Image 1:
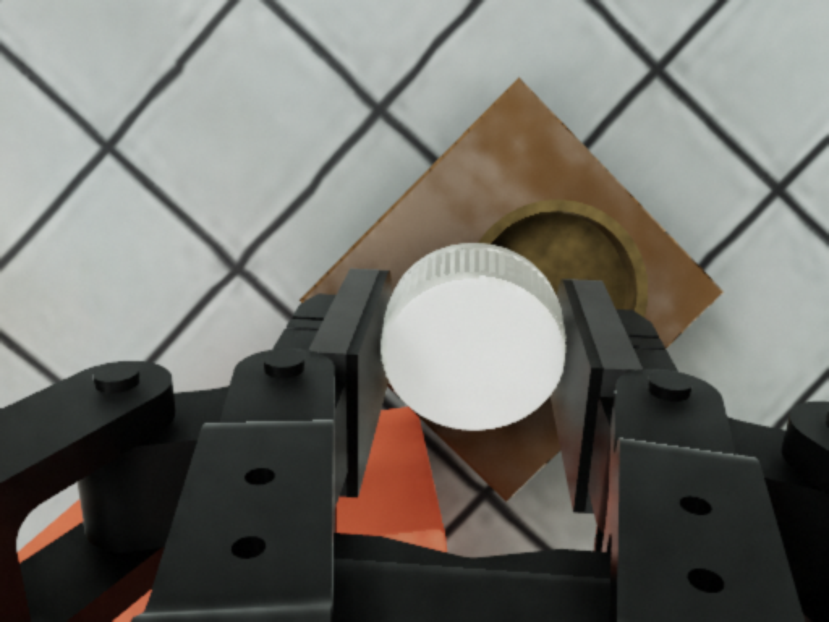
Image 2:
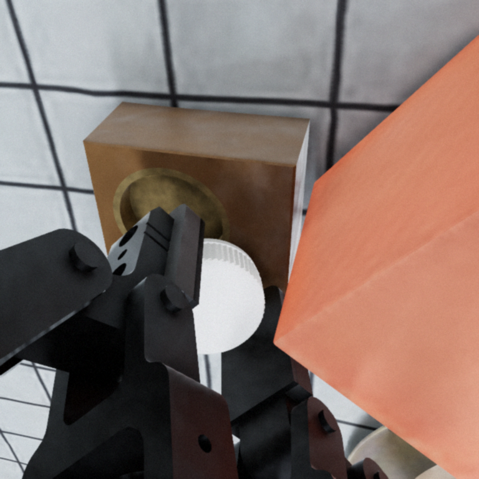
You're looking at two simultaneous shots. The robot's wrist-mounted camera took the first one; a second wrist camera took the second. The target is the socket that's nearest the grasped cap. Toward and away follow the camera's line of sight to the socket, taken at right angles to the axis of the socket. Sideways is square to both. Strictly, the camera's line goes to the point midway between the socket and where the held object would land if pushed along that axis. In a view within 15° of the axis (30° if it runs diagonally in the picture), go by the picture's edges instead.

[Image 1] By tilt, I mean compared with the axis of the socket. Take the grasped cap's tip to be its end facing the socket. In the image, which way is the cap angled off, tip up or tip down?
Tip up

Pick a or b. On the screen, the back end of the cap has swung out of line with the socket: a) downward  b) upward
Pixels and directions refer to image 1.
a

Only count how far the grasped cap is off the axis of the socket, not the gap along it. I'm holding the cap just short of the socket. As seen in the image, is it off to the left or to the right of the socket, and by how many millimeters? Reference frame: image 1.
To the left, 17 mm

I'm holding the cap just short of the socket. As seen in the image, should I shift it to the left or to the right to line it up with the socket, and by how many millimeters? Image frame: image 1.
To the right, 17 mm

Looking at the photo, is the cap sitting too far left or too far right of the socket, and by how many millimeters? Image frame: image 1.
Too far left, 17 mm

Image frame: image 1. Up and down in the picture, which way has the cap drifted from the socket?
Down

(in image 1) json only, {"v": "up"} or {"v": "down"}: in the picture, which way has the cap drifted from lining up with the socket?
{"v": "down"}

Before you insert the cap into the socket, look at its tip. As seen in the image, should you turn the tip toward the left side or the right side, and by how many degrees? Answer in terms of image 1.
The left side, 5 degrees

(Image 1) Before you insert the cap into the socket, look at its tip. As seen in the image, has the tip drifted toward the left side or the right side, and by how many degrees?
The right side, 5 degrees

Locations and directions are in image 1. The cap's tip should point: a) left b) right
a
